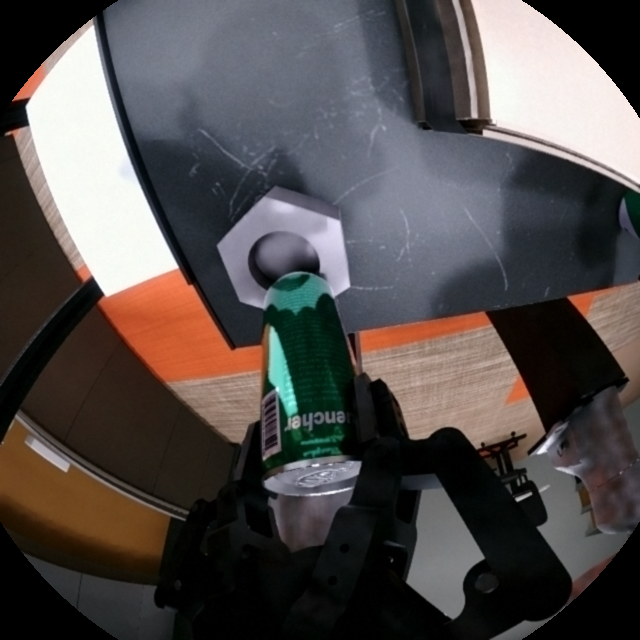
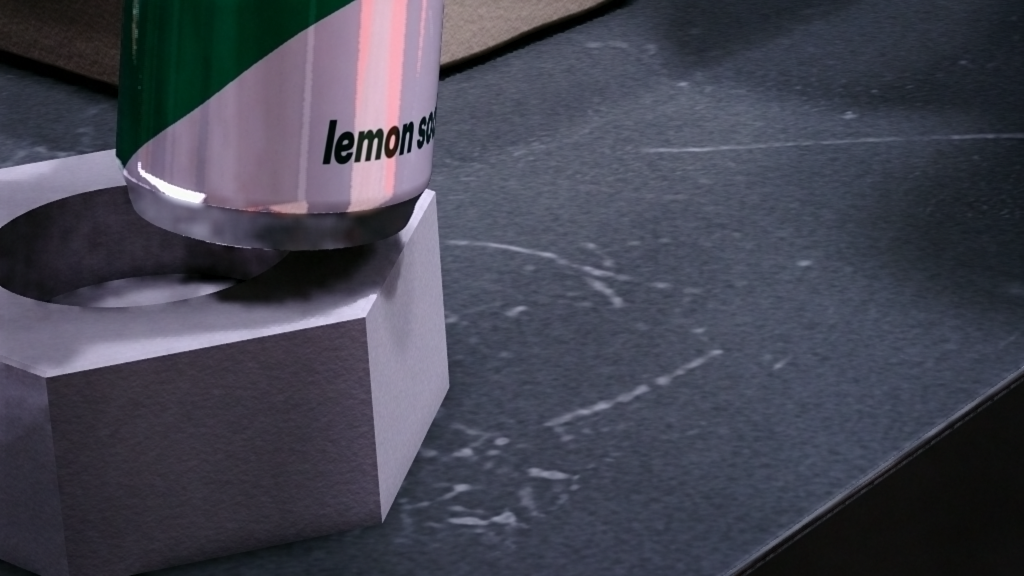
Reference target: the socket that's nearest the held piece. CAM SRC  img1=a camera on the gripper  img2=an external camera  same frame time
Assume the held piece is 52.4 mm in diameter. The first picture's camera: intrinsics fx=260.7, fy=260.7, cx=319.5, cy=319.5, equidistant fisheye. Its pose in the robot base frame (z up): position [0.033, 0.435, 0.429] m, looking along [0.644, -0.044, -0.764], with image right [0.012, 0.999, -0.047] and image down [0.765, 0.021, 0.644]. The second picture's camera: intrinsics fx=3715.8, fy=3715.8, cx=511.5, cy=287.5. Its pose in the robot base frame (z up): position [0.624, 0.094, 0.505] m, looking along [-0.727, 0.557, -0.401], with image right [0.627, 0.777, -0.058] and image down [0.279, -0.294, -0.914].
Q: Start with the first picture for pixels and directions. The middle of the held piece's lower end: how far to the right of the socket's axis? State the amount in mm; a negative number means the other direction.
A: +17.8

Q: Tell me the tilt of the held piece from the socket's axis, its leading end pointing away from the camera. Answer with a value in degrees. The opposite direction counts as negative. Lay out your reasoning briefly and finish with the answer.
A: Leading end at x=299, y=298
50 mm back along its center line: x=305, y=345
If it were straight, that would be at x=290, y=346
The difference has a component of 3.1 px nearer to the camera
At about 1.15 px/mm, that's 3.1 / 1.15 = 2.7 mm
Its tail end leans asin(2.7 / 50) = 3° that way, so its leading end points further from the camera
Final answer: +3

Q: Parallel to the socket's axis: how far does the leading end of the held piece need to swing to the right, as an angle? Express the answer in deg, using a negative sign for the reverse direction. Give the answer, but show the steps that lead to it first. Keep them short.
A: Leading end at x=299, y=298
50 mm back along its center line: x=305, y=345
If it were straight, that would be at x=290, y=346
The difference has a component of 13.9 px to the right
At about 1.65 px/mm, that's 13.9 / 1.65 = 8.4 mm
Its tail end leans asin(8.4 / 50) = 10° that way, so its leading end points to the left
Final answer: +10

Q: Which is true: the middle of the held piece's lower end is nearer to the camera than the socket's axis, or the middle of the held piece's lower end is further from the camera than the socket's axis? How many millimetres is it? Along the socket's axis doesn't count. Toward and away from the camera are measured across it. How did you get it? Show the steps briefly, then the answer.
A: The first picture: leading end at x=299, y=298, socket at x=283, y=265
The second picture: leading end at x=271, y=211, socket at x=140, y=242
Let g be the gap along the axis, d the offset away from the first picture's camera, and s the offset to the right in the first picture
s ≈ 17.8 mm
In the first picture it looks 19.5 mm out along the axis: 0.5 g + 0.86 d - 0.08 s = 19.5
In the second picture it looks 2.7 mm out along the axis: 0.92 g - 0.37 d + 0.1 s = 2.7
Solving: g = 8.7 mm, d = 19.2 mm
Final answer: Further, 19.2 mm
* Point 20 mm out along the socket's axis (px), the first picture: x=278, y=279
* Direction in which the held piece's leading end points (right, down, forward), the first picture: [-0.13, -0.64, 0.76]
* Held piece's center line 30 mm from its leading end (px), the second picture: x=281, y=36
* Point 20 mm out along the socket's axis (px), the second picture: x=128, y=132
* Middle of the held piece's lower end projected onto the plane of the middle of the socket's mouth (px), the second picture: x=275, y=260
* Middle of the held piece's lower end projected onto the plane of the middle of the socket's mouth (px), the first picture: x=300, y=291

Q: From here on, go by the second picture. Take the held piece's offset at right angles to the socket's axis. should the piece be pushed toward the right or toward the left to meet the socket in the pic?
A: toward the left

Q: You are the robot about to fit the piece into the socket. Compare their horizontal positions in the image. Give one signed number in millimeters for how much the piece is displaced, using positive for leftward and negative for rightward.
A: -22.3 mm
